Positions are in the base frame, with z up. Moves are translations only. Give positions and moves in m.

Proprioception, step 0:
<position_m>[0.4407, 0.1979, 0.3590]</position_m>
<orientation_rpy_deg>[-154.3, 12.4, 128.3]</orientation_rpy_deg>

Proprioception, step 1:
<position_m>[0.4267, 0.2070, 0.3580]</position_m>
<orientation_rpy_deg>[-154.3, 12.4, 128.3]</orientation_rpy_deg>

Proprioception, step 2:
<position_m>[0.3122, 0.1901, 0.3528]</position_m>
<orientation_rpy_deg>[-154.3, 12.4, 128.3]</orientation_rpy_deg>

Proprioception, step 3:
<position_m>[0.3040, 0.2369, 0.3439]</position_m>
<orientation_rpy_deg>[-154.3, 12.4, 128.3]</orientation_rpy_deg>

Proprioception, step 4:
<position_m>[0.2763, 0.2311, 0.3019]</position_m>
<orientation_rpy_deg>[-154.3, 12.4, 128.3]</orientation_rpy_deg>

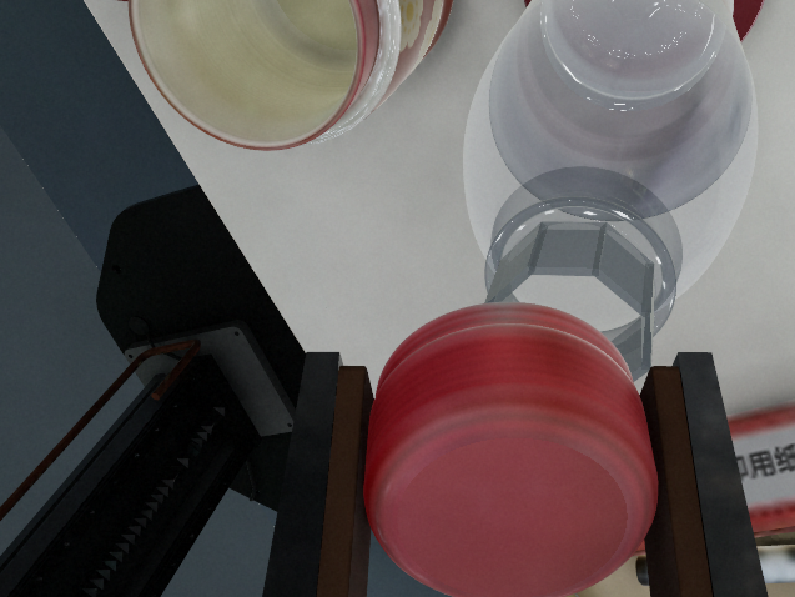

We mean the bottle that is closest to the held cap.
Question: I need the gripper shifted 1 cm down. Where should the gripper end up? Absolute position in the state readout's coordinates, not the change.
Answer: [0.2763, 0.2311, 0.2919]
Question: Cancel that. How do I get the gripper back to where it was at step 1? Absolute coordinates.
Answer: [0.4267, 0.2070, 0.3580]
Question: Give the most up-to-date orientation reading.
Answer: [-154.3, 12.4, 128.3]
